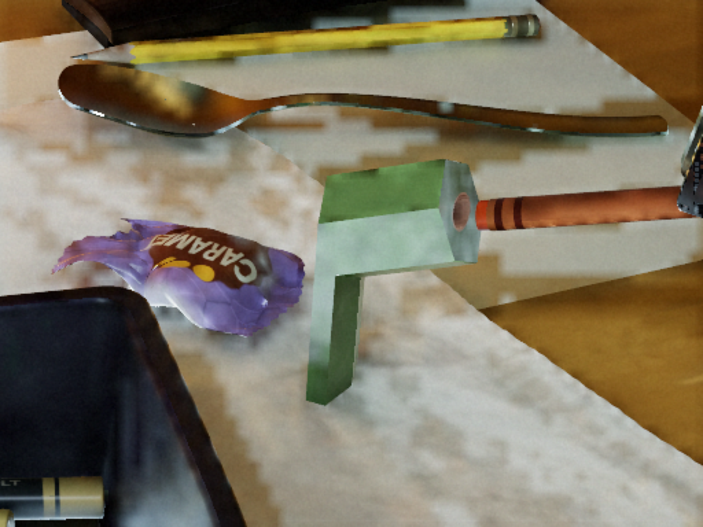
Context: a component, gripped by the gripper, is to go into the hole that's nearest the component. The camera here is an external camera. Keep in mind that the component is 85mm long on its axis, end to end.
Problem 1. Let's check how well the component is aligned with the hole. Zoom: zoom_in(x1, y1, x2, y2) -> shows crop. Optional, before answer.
zoom_in(340, 120, 620, 400)
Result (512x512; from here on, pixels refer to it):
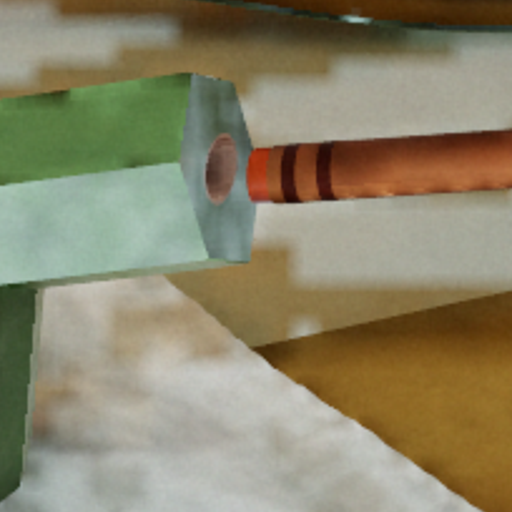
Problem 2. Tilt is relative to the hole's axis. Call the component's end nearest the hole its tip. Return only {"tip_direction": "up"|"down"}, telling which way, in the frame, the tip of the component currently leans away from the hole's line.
{"tip_direction": "up"}
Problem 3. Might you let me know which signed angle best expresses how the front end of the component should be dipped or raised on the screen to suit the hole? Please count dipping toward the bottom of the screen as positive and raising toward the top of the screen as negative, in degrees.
+3°
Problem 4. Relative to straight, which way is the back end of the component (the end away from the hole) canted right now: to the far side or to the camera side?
Far side
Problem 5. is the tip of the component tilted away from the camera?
no
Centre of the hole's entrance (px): (221, 168)
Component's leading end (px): (251, 176)
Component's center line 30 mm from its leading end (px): (465, 161)
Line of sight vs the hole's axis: 68°
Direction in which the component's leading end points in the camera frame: [-0.97, 0.06, 0.24]
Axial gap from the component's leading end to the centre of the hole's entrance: 4.3 mm
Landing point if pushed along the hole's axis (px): (223, 180)
